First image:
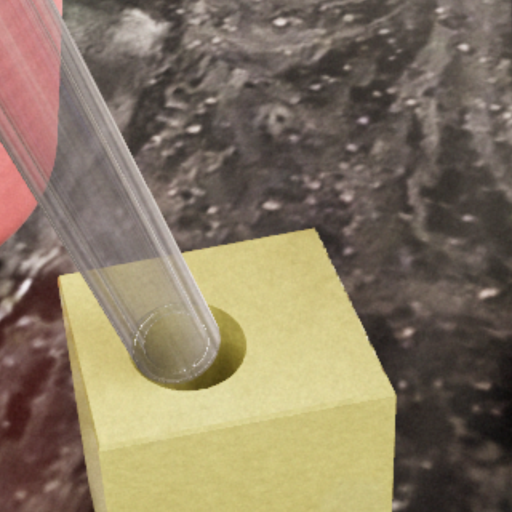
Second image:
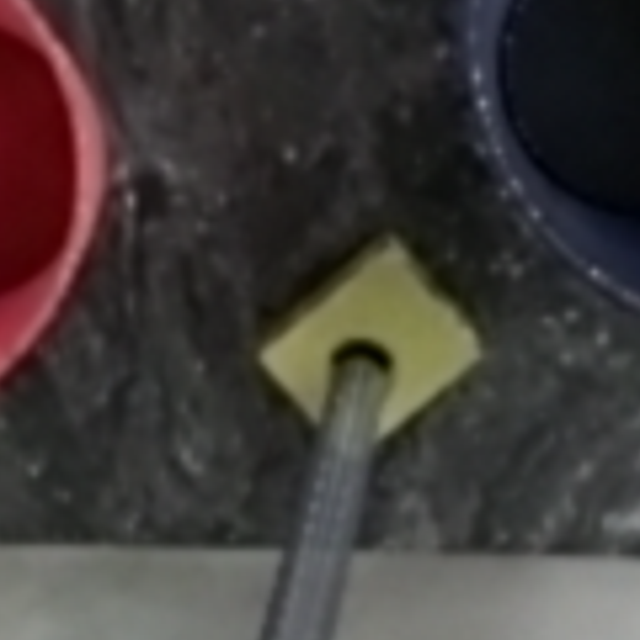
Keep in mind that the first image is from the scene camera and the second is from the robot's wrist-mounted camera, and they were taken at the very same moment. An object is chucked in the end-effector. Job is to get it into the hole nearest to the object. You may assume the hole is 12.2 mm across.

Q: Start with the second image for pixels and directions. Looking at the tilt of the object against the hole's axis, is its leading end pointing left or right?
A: right

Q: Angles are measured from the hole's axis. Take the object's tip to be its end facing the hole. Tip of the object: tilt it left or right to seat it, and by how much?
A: Left by 4°

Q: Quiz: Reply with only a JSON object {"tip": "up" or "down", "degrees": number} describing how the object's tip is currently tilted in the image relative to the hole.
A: {"tip": "up", "degrees": 17}

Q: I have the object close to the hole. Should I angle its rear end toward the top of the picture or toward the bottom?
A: Top

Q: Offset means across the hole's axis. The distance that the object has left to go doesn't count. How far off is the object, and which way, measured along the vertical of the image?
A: 1 mm toward the bottom

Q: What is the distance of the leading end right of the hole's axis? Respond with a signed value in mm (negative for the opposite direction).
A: 0
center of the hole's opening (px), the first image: (186, 344)
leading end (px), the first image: (175, 342)
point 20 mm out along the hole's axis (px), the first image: (174, 199)
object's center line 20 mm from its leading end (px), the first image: (116, 236)
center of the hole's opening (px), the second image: (360, 374)
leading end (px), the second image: (358, 383)
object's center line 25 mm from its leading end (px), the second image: (342, 452)
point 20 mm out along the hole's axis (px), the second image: (359, 391)
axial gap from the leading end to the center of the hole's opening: 1 mm
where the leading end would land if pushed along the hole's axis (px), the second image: (358, 382)
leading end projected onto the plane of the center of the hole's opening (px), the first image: (176, 352)

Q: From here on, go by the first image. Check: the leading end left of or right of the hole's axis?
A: left

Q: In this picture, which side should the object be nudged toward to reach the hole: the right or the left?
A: It should be nudged toward the right.
